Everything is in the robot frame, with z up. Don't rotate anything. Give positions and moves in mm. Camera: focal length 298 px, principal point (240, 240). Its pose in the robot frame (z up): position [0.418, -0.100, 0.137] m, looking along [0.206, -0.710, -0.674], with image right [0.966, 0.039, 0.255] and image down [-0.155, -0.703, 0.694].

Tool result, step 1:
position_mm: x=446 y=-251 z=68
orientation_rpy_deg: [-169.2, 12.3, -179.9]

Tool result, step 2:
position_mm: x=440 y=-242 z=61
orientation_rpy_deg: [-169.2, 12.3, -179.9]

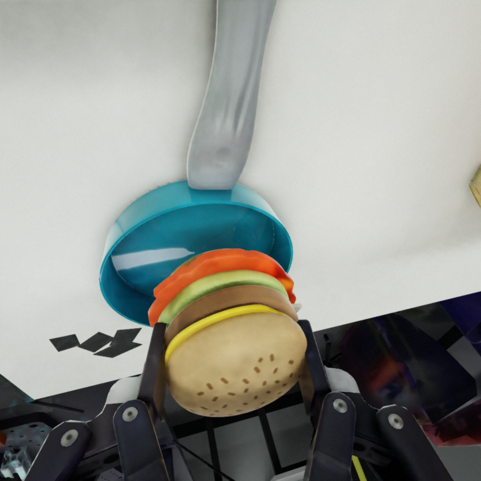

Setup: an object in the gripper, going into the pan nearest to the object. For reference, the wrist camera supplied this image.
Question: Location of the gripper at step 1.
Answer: x=446 y=-251 z=68

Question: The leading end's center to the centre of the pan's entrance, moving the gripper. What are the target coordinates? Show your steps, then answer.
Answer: Now at x=440 y=-242 z=61
Move by x=-6 y=-2 z=-9
x: 440 - 6 = 434
y: -242 - 2 = -244
z: 61 - 9 = 52
So: x=434 y=-244 z=52

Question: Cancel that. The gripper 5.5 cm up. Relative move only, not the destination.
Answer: x=0 y=0 z=55
